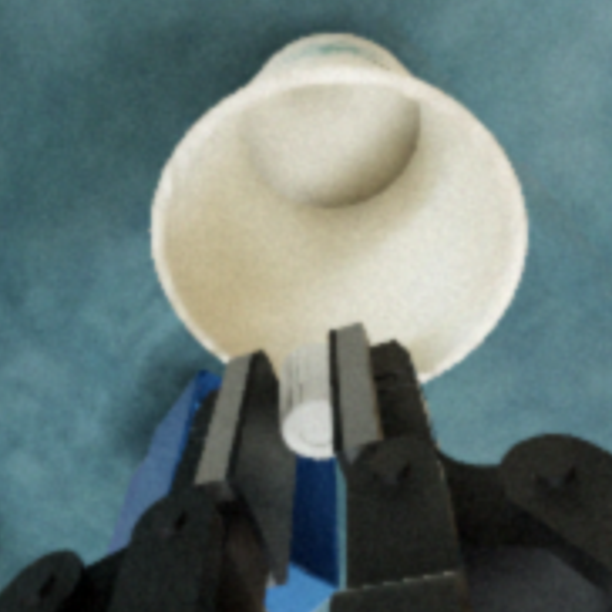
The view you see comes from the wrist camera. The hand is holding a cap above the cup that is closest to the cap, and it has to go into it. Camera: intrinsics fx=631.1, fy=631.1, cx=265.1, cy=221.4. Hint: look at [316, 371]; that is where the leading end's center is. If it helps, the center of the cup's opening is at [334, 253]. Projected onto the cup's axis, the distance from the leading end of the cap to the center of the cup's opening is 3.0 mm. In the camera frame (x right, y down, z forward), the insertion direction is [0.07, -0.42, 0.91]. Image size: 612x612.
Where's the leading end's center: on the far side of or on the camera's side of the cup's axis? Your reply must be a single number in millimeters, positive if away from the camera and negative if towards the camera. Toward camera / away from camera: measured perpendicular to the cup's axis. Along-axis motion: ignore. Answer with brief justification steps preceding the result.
Leading end at [316, 371], cup at [334, 253]
Gap along the axis ≈ 3.0 mm
Pushed straight in, it lands at [316, 362]
Its miss has a component of 108.3 px away from the camera
Scale that way ≈ 4.11 px/mm
Offset = 108.3 / 4.11 = 26.4 mm
Answer: +26.4

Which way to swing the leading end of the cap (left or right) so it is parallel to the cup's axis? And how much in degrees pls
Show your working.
Leading end at [316, 371]
10 mm back along its center line: [317, 403]
If it were straight, that would be at [316, 403]
The difference has a component of 1.5 px right
At about 5.09 px/mm, that's 1.5 / 5.09 = 0.3 mm
Its rear end leans asin(0.3 / 10) = 2° that way, so its leading end points left
Answer: 2° right

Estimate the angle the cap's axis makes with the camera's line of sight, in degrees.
38

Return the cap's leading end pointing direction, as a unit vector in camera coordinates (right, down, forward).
[0.04, -0.41, 0.91]
